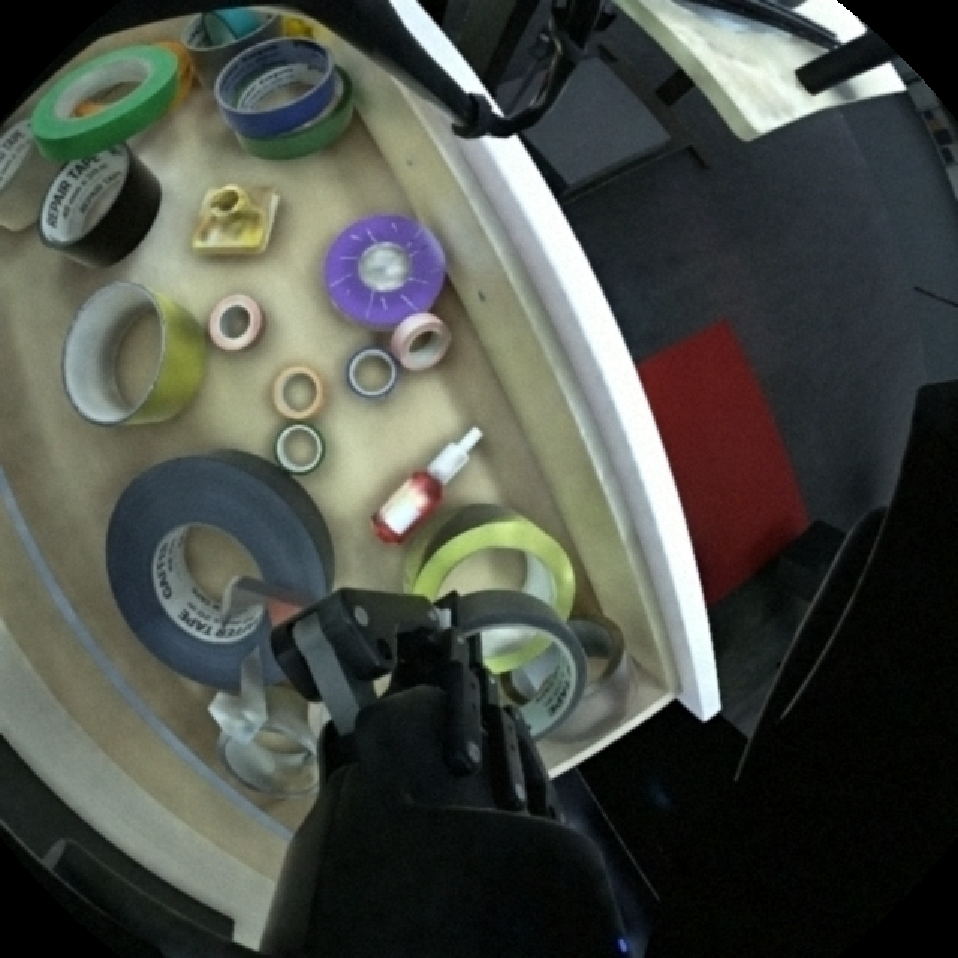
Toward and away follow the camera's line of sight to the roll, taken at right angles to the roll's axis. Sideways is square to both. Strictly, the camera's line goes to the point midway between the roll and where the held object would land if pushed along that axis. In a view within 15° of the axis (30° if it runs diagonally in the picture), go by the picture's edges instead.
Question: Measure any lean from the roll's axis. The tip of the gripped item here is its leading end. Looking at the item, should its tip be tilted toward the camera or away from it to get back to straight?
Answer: toward
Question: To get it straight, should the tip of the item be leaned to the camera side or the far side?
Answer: Lean it 3° to the camera side.
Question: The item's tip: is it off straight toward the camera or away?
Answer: Away, by 3°.
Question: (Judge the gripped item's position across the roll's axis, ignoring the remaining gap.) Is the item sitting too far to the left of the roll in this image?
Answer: Yes
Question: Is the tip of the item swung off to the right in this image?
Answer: Yes.
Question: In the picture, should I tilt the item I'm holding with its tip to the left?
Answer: Yes
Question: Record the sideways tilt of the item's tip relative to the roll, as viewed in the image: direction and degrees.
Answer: Right, 4°
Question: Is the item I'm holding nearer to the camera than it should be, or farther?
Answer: It's farther than it should be.
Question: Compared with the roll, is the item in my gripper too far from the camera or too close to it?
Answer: It's too far from the camera.
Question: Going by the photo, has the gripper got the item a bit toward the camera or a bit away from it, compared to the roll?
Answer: A bit away from the camera, 6.4 mm.
